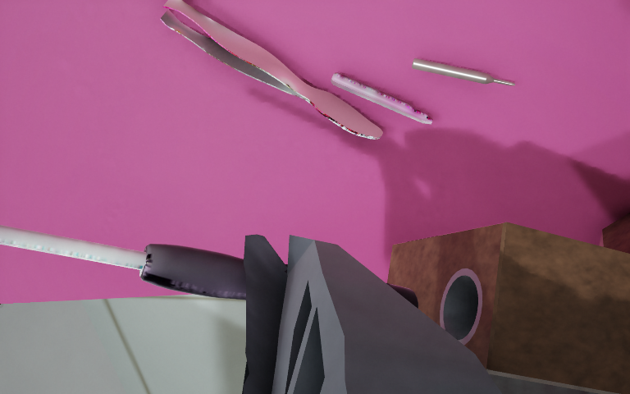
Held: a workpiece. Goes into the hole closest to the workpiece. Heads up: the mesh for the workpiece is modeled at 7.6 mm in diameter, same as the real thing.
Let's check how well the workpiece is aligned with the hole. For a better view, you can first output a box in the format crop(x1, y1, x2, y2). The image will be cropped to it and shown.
crop(360, 240, 510, 390)
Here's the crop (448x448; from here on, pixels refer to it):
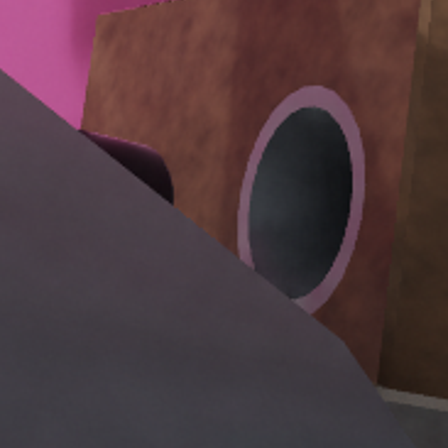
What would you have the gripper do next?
Tilt the workpiece's rear end 7 degrees away from the camera, pivoting on its leading end. Shift the workpiece 2.1 mm up in the image. Then push it straight in.
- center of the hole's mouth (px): (298, 202)
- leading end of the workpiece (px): (144, 206)
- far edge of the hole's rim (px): (250, 193)
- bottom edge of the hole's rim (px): (281, 300)
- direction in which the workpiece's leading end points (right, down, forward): [0.89, 0.22, 0.41]
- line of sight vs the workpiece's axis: 56 degrees
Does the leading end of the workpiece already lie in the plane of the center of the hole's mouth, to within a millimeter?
no
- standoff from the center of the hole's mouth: 10.2 mm
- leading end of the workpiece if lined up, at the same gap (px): (149, 171)
